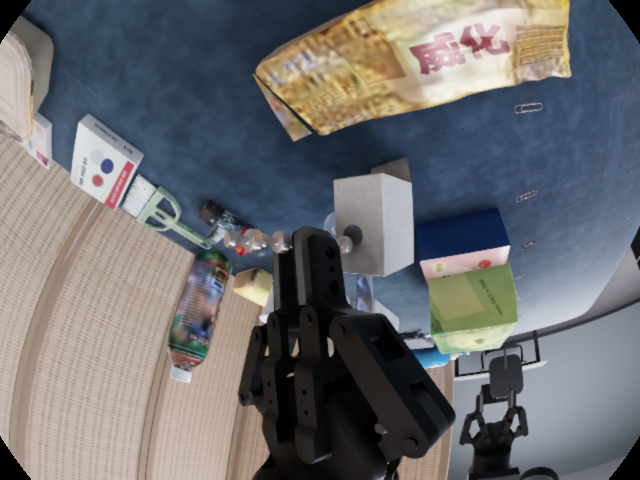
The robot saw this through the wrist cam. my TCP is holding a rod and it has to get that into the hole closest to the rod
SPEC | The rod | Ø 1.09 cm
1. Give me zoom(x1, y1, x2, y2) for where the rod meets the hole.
zoom(310, 190, 410, 290)
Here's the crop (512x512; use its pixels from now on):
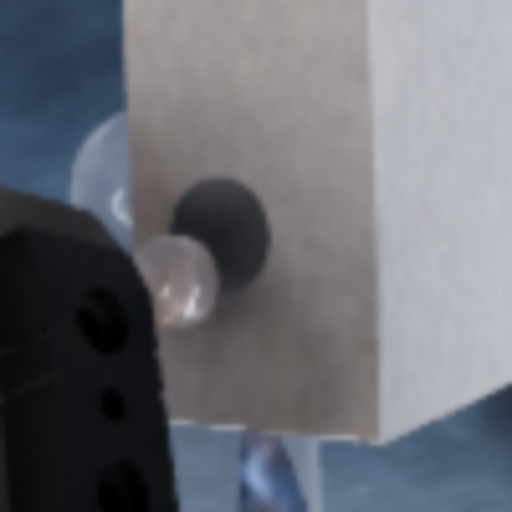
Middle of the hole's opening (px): x=219, y=235
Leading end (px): x=185, y=282
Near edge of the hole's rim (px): x=269, y=227
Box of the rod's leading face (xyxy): [151, 238, 220, 327]
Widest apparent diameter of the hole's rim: 118 px
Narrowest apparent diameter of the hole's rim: 99 px
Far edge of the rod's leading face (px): x=151, y=287
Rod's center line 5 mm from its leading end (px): x=158, y=281
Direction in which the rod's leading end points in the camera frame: [0.72, 0.04, 0.70]
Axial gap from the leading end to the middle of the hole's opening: 3 mm
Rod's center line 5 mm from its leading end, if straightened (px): x=162, y=286
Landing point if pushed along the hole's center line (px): x=197, y=280
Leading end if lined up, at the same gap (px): x=207, y=236
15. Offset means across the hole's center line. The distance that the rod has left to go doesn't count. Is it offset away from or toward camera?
Away
